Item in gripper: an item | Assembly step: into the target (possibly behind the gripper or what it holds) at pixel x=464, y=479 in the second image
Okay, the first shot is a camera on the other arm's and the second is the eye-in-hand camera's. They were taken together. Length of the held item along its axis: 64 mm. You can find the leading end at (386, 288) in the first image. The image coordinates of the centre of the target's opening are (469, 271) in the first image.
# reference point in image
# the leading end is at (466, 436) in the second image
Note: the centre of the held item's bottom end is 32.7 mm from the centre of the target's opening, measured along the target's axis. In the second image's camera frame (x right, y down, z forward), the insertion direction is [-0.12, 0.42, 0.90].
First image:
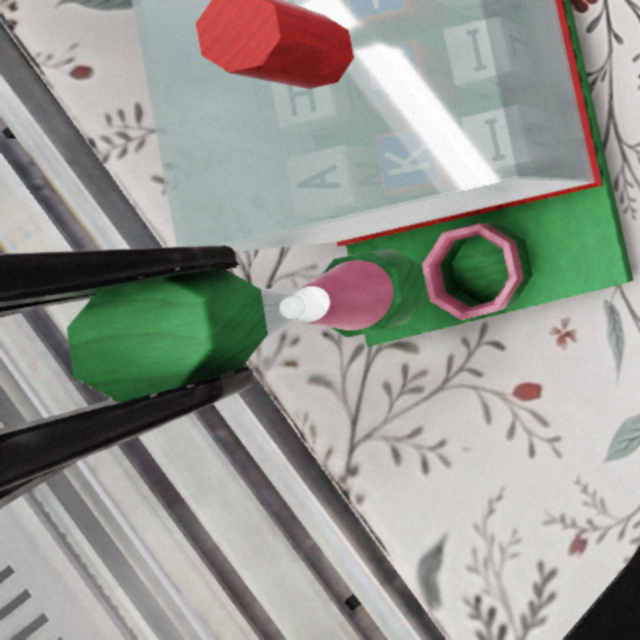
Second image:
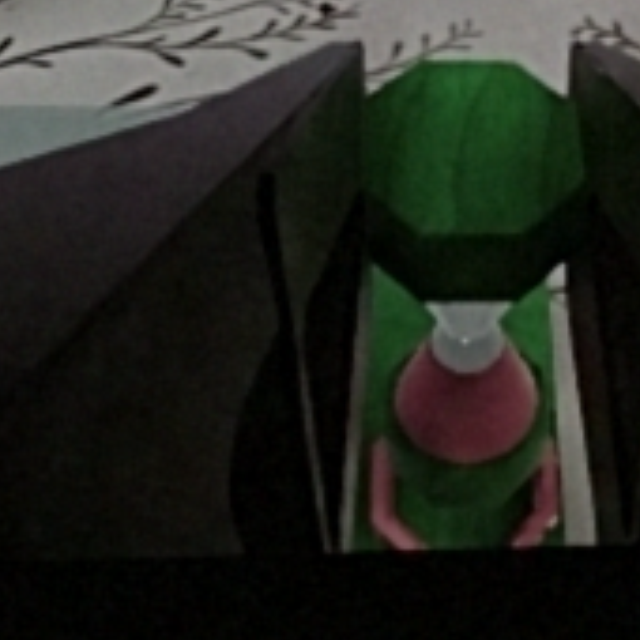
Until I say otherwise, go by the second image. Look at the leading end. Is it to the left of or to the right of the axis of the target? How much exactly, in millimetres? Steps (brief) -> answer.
Leading end at (466, 436), target at (464, 479)
Gap along the axis ≈ 32.7 mm
Pushed straight in, it lands at (463, 492)
Its miss has a component of 1.0 px to the left
Scale that way ≈ 5.81 px/mm
Offset = 1.0 / 5.81 = 0.2 mm
So: Left, 0.2 mm
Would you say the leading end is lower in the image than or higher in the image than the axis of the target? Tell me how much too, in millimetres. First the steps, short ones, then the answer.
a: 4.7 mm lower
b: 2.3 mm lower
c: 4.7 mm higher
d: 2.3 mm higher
Leading end at (466, 436), target at (464, 479)
Gap along the axis ≈ 32.7 mm
Pushed straight in, it lands at (463, 492)
Its miss has a component of 13.3 px toward the bottom of the picture
Scale that way ≈ 5.7 px/mm
Offset = 13.3 / 5.7 = 2.3 mm
So: b
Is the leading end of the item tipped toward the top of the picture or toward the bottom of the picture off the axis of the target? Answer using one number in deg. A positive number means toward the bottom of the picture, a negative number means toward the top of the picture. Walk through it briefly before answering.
Leading end at (466, 436)
50 mm back along its center line: (468, 228)
If it were straight, that would be at (475, 289)
The difference has a component of 63.0 px toward the top of the picture
At about 8.8 px/mm, that's 63.0 / 8.8 = 7.2 mm
Its tail end leans asin(7.2 / 50) = 8° that way, so its leading end points toward the bottom of the picture
So: 8
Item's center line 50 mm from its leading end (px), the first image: (216, 322)
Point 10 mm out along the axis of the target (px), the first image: (449, 276)
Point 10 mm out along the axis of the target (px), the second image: (465, 463)
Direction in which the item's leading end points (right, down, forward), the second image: [-0.10, 0.55, 0.83]
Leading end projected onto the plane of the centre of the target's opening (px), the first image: (462, 272)
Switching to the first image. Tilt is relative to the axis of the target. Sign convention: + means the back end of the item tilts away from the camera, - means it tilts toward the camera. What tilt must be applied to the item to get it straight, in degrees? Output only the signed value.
+8
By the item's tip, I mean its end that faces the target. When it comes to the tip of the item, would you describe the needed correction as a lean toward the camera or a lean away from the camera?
Toward
